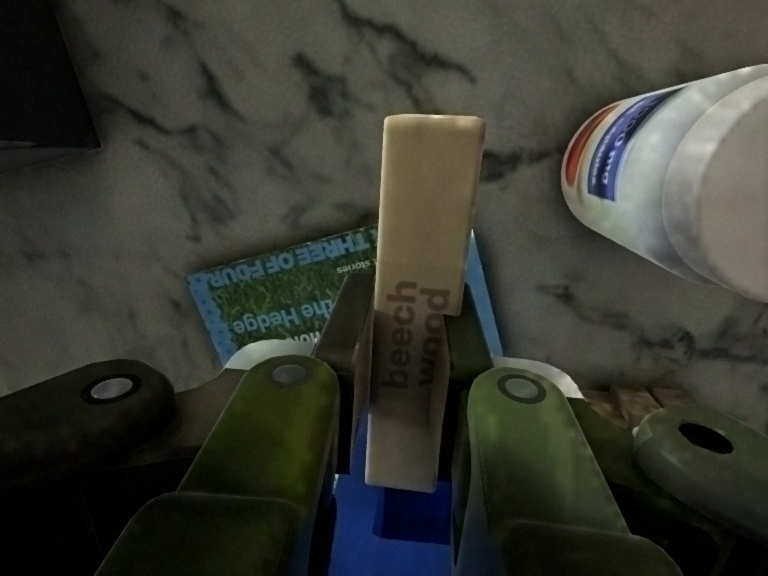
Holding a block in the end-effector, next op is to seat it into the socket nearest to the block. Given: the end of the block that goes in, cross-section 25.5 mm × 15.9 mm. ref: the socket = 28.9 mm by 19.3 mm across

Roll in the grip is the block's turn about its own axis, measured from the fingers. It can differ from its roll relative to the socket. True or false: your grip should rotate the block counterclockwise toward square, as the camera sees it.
True
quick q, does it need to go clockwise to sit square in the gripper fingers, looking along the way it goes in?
no
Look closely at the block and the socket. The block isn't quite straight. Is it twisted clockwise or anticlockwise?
clockwise
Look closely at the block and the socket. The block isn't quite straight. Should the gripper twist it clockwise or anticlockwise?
anticlockwise
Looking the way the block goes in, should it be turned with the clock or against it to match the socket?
Against it
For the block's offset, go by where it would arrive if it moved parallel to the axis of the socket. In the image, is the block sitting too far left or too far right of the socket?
Left
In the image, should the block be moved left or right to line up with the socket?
Right
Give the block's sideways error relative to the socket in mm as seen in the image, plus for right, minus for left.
-4 mm
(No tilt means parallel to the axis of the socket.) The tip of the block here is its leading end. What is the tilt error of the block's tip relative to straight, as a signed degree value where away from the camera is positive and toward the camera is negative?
+5°
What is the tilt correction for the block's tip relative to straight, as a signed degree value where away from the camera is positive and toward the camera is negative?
-5°
